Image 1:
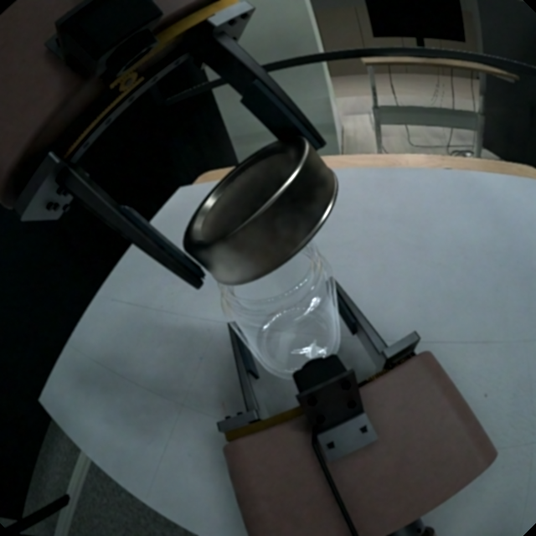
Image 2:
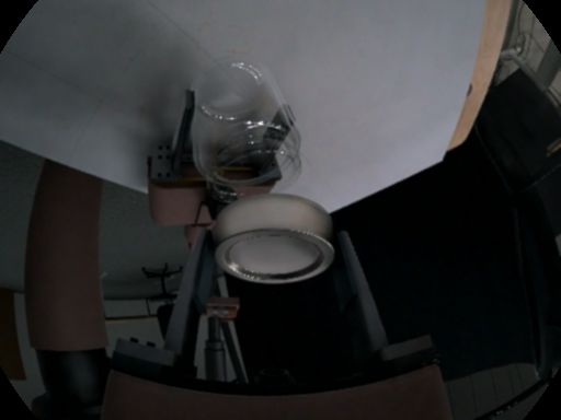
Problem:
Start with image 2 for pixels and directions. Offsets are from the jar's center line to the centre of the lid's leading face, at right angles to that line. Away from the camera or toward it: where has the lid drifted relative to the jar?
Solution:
Away from it
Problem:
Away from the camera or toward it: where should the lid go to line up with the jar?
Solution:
Toward it
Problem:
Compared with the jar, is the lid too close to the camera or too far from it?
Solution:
Too far
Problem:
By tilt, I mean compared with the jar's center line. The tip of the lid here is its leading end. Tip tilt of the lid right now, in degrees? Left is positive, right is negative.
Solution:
-13°
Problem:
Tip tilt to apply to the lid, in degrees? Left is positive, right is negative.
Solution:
+13°
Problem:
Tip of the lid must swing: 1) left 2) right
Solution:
1
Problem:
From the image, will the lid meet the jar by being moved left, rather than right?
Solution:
Yes
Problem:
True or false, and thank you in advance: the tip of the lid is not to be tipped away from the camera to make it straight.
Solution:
True
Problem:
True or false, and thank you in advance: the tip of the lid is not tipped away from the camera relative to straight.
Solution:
False
